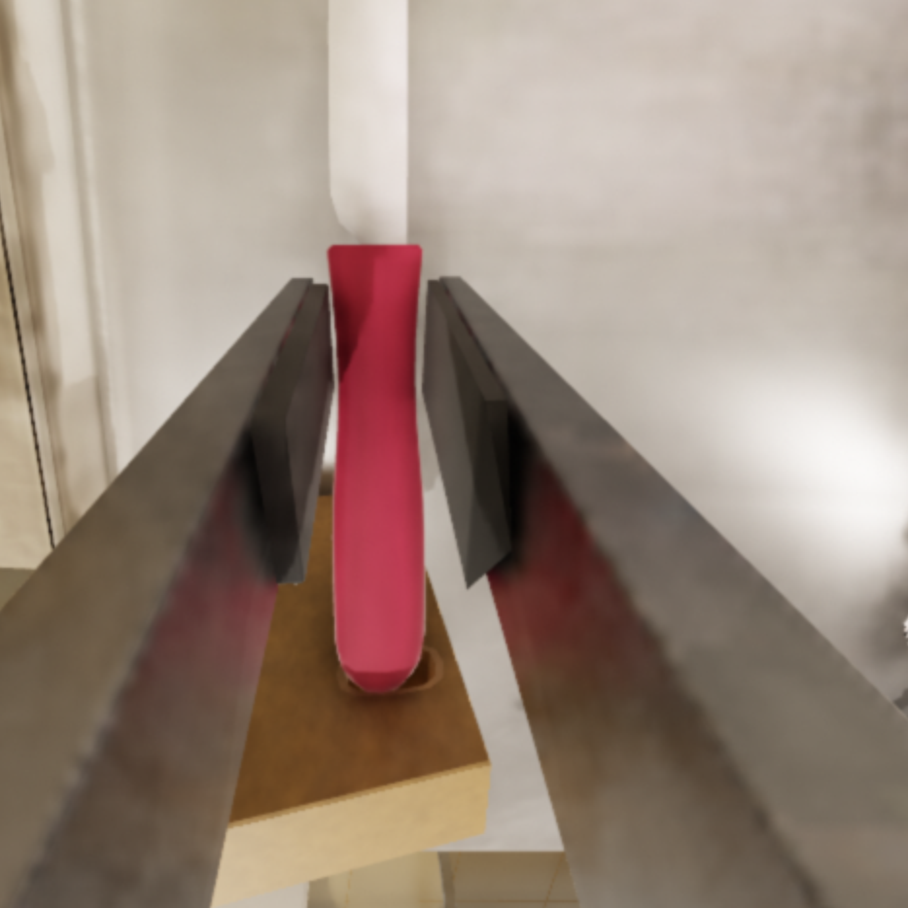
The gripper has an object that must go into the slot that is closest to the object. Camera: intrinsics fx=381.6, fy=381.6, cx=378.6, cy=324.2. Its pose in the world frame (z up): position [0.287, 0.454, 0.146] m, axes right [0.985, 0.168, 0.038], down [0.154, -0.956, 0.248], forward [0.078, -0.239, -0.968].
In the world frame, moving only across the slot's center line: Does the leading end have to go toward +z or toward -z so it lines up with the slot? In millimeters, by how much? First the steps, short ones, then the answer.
Move to the right ≈ 2.3 mm, along [0.98, 0.17, 0.05]
Move further from the camera ≈ 3.7 mm, along [0.05, 0.01, -1.00]
z: 2.3 × 0.05 + 3.7 × -1.0 = -3.6 mm
Answer: -z, 3.6 mm

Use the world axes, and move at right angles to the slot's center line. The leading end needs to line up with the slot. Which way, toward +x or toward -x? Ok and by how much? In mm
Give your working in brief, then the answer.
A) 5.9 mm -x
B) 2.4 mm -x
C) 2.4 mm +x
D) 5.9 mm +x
Move to the right ≈ 2.3 mm, along [0.98, 0.17, 0.05]
Move further from the camera ≈ 3.7 mm, along [0.05, 0.01, -1.00]
x: 2.3 × 0.98 + 3.7 × 0.05 = 2.4 mm
Answer: C

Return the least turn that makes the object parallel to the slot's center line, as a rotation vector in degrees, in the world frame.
[4, 1, 0]

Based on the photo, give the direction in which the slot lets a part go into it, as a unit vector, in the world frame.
[0.17, -0.98, 0.00]

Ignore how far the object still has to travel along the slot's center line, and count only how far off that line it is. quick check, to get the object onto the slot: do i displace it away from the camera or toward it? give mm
away from the camera, 3.7 mm

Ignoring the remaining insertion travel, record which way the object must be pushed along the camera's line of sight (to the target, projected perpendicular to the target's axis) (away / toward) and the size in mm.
Away, 3.7 mm

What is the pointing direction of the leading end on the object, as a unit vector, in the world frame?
[0.17, -0.98, 0.07]

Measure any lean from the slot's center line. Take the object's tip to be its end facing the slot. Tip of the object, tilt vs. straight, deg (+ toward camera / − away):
4°

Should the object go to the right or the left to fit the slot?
It should go to the right.
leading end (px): (380, 682)
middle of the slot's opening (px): (390, 668)
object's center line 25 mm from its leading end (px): (380, 590)
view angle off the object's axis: 37 degrees
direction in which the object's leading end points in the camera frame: [0.01, 0.98, 0.18]
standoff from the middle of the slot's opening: 1.0 mm
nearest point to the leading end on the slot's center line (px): (390, 665)
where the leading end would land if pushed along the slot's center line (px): (380, 686)
